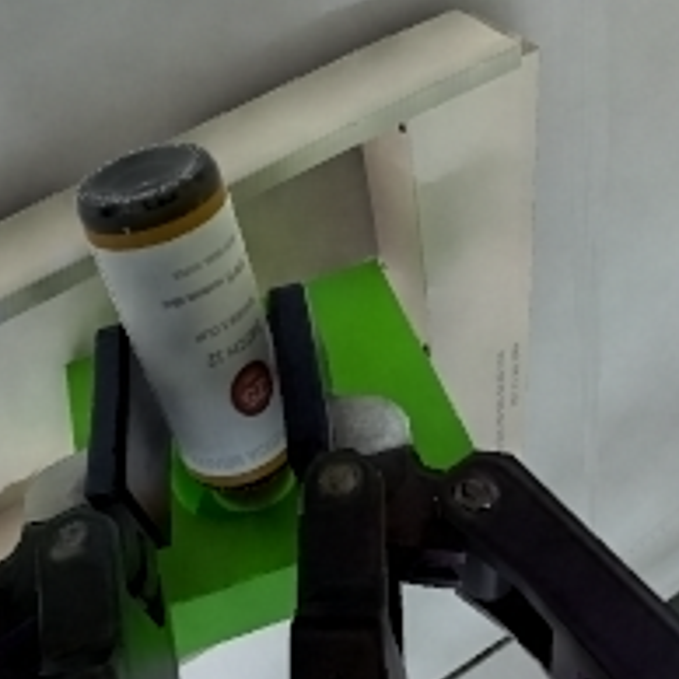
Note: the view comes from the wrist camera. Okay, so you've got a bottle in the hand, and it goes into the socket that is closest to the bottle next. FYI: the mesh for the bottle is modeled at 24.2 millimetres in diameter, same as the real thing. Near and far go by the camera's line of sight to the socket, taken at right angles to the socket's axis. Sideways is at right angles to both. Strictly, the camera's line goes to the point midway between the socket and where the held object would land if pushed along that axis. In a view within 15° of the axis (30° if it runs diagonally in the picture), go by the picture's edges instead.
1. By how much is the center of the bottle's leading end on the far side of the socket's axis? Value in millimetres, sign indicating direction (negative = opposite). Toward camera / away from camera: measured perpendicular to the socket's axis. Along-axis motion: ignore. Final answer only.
-11.0

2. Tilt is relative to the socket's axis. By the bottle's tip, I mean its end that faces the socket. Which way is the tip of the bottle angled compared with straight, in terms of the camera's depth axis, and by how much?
Toward the camera, 13°

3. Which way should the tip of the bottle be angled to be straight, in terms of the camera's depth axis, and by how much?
Away from the camera, 13°

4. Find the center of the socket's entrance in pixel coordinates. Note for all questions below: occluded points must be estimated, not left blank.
[233, 462]

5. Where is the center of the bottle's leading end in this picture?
[254, 478]

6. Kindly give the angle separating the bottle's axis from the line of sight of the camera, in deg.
47

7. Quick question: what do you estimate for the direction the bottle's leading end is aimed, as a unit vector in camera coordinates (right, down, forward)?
[0.23, 0.78, 0.59]

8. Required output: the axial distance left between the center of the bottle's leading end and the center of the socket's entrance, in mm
7.4

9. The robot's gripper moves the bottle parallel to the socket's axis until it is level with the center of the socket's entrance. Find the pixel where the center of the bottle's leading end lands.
[262, 495]
